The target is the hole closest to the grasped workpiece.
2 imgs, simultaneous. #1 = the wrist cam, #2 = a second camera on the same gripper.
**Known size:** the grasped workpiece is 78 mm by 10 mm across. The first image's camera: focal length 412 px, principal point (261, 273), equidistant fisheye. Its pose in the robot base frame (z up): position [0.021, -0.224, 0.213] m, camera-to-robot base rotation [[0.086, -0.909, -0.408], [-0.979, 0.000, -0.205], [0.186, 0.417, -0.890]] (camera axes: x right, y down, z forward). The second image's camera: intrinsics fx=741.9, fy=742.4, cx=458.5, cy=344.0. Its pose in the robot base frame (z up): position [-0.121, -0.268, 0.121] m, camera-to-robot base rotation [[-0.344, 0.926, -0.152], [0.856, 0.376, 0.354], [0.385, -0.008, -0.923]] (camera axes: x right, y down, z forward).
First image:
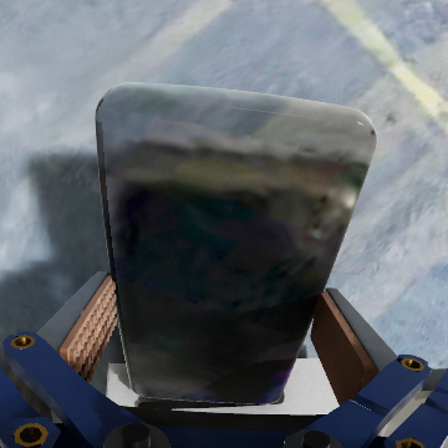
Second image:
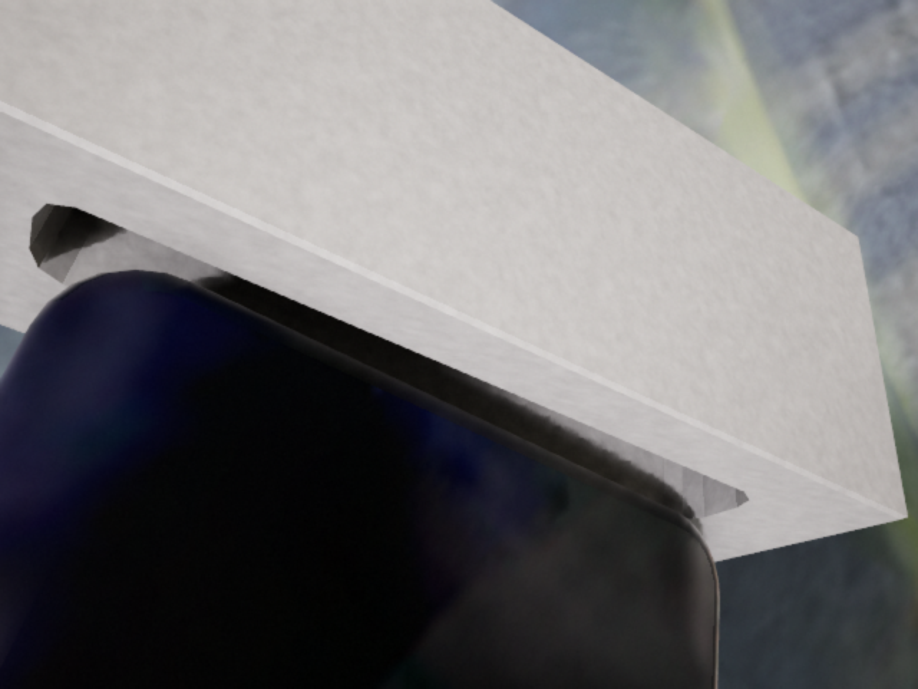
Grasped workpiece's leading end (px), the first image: (205, 395)
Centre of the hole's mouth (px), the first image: (209, 396)
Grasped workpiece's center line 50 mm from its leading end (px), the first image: (211, 341)
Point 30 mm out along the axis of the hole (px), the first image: (212, 371)
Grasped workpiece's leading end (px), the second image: (454, 417)
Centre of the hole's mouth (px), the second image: (438, 398)
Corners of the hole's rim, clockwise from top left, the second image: (34, 190), (763, 499), (681, 523), (27, 270)
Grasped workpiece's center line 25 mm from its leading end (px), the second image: (400, 670)
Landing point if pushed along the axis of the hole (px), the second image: (456, 405)
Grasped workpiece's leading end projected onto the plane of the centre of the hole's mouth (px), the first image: (205, 396)
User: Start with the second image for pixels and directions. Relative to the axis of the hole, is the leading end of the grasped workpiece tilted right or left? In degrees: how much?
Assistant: Right, 2.2 degrees
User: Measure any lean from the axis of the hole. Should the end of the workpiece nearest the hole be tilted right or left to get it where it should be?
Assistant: left
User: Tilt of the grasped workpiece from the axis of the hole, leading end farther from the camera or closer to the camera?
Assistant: Closer
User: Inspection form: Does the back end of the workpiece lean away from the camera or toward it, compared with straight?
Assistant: The back end leans 3.6° away from the camera.
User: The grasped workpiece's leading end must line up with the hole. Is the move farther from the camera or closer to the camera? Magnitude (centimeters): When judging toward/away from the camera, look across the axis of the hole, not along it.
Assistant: Closer, 0.1 cm
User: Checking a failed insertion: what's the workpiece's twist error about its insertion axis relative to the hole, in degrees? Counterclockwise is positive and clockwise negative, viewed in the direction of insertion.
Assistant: -5.8°
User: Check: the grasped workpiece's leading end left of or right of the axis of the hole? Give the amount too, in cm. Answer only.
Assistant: Right, 0.2 cm
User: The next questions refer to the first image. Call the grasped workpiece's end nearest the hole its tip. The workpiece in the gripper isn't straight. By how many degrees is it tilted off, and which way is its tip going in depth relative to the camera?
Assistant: 4.2°, tip toward the camera
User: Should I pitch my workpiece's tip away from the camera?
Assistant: Yes.
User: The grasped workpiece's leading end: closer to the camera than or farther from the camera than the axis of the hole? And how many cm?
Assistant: Closer, 0.1 cm
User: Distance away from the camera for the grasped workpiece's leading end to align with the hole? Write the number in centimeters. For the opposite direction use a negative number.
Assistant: 0.1
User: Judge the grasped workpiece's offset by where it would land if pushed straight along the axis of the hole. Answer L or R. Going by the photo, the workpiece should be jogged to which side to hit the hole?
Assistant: R
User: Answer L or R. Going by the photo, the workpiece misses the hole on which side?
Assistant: L
